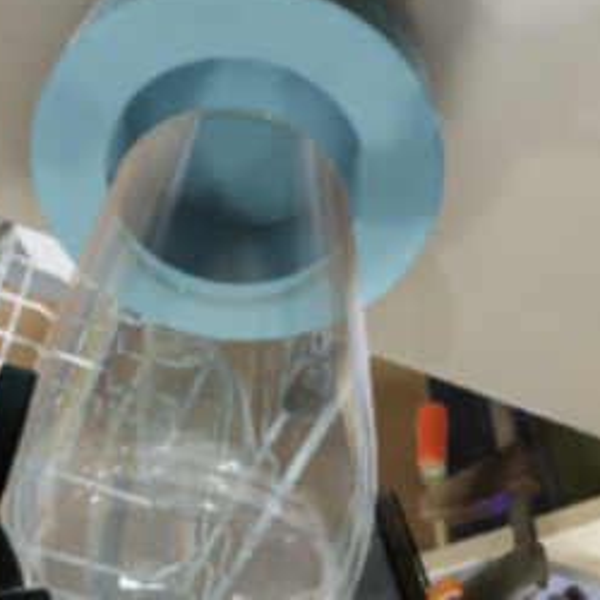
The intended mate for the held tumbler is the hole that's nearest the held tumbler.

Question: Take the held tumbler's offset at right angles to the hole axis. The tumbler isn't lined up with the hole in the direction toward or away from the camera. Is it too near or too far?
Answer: Too far

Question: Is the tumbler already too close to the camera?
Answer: No

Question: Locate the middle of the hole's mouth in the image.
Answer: (234, 177)

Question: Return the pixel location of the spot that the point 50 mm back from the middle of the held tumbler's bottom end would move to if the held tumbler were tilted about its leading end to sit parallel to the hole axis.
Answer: (211, 325)

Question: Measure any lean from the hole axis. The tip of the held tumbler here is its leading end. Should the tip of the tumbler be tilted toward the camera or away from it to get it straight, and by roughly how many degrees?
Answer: Away from the camera, 3°

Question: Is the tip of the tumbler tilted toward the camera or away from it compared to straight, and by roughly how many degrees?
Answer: Toward the camera, 3°

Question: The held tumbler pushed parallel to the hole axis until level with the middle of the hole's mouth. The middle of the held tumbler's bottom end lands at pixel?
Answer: (231, 202)

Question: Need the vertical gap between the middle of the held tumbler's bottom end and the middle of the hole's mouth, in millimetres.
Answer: 3.6 mm

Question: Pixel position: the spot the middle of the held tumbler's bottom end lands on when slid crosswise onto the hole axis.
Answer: (232, 184)

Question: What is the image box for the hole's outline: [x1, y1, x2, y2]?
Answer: [104, 57, 365, 283]

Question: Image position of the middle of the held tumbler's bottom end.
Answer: (230, 209)

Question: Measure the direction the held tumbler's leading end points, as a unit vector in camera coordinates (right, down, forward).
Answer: [0.08, -0.49, 0.87]
